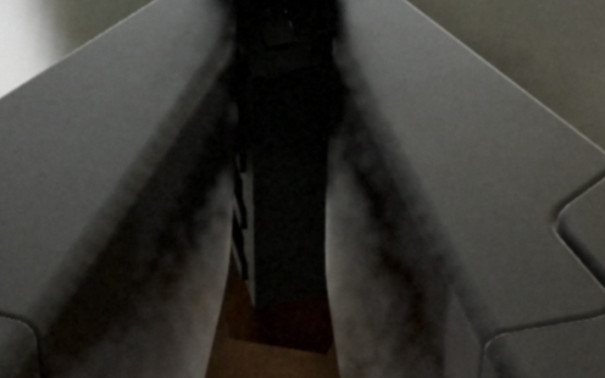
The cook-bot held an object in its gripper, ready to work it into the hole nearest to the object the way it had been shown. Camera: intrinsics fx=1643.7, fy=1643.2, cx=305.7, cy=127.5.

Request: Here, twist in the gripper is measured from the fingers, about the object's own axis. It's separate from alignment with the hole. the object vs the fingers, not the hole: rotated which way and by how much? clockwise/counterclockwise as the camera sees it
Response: counterclockwise, 17°

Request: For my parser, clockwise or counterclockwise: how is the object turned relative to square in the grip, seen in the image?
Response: counterclockwise

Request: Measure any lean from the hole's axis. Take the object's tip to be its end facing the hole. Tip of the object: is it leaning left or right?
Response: Left.

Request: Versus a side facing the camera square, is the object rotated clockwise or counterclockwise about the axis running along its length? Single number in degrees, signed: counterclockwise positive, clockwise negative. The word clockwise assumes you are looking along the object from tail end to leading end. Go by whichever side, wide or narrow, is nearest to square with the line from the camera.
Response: +17

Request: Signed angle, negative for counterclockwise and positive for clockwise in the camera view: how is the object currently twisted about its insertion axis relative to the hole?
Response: -30°

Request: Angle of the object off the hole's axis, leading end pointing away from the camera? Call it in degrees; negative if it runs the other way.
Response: +6

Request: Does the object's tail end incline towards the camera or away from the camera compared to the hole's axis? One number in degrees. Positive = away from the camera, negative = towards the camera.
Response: -6

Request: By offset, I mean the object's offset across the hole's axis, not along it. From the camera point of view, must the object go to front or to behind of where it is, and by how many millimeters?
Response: To front, 2.3 mm

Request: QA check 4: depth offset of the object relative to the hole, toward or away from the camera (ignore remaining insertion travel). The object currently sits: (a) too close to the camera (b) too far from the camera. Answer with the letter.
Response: b
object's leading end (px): (286, 265)
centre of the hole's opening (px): (287, 304)
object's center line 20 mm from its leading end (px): (290, 105)
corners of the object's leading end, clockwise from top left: (232, 240), (318, 221), (342, 291), (253, 312)
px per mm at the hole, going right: 13.0
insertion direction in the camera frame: [0.08, 0.68, 0.73]
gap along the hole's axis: 1.8 mm
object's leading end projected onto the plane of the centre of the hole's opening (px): (288, 280)
